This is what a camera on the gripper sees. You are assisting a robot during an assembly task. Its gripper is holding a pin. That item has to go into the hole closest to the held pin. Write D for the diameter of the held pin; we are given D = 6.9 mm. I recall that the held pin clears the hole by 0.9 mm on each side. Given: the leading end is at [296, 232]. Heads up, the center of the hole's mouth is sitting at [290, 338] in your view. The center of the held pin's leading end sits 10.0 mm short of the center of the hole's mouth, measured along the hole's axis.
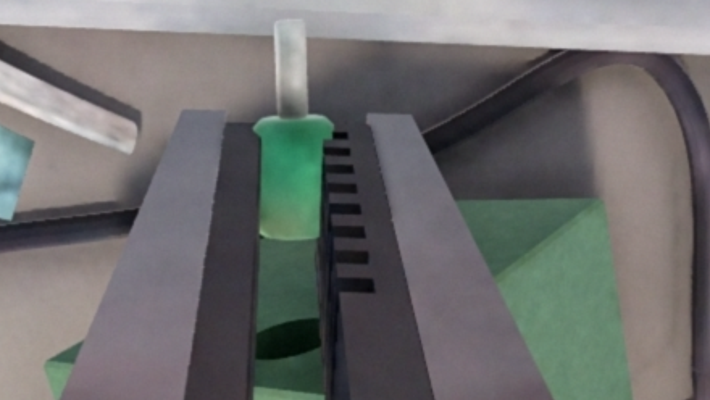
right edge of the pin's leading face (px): [339, 230]
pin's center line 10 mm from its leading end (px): [292, 107]
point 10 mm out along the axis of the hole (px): [263, 229]
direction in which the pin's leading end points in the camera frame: [0.04, 0.96, 0.29]
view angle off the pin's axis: 78 degrees
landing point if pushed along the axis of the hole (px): [323, 344]
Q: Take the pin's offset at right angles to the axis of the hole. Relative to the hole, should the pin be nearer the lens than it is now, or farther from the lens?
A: Farther
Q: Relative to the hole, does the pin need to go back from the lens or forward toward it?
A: Back from the lens, 3.3 mm.
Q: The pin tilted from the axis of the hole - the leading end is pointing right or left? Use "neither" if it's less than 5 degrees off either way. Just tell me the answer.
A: left
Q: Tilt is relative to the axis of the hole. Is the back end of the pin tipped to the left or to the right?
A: right
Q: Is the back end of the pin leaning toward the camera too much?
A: No
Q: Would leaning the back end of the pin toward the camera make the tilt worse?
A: No
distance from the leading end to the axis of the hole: 4.2 mm
